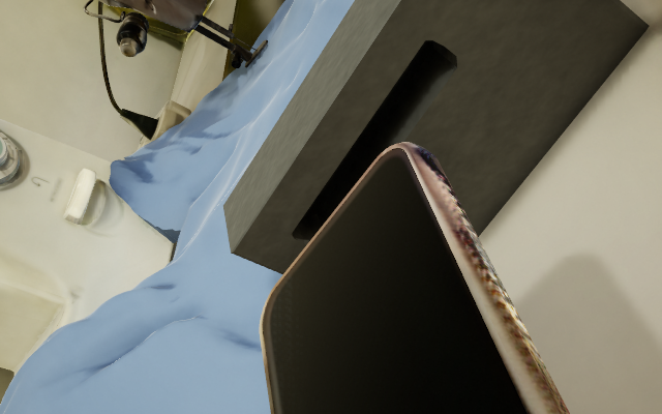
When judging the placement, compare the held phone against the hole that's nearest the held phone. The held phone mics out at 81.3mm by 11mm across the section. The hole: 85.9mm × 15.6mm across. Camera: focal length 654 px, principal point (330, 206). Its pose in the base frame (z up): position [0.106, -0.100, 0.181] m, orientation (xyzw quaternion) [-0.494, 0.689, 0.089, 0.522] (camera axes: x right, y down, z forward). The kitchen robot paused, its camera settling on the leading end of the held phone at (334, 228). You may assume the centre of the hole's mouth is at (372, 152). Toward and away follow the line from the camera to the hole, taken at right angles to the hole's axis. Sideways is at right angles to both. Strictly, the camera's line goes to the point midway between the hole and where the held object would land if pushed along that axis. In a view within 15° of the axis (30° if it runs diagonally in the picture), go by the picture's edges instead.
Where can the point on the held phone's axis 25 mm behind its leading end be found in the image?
(350, 282)
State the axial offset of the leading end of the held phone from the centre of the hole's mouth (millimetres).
29.7 mm
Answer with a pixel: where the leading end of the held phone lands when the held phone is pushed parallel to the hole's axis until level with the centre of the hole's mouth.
(315, 184)
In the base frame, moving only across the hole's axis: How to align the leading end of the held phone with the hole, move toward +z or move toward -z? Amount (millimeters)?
-z, 11.0 mm
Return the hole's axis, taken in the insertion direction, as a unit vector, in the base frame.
[0.91, 0.42, 0.00]
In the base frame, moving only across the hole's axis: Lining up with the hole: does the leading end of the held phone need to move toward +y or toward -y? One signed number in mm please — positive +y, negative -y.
-18.1
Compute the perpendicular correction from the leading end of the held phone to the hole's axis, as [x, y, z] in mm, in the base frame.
[8.4, -18.1, -11.0]
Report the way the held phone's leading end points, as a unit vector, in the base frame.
[0.95, 0.32, 0.02]
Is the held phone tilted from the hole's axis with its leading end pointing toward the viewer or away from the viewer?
toward
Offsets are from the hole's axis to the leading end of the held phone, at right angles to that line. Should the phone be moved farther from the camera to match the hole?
No
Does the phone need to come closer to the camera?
Yes.
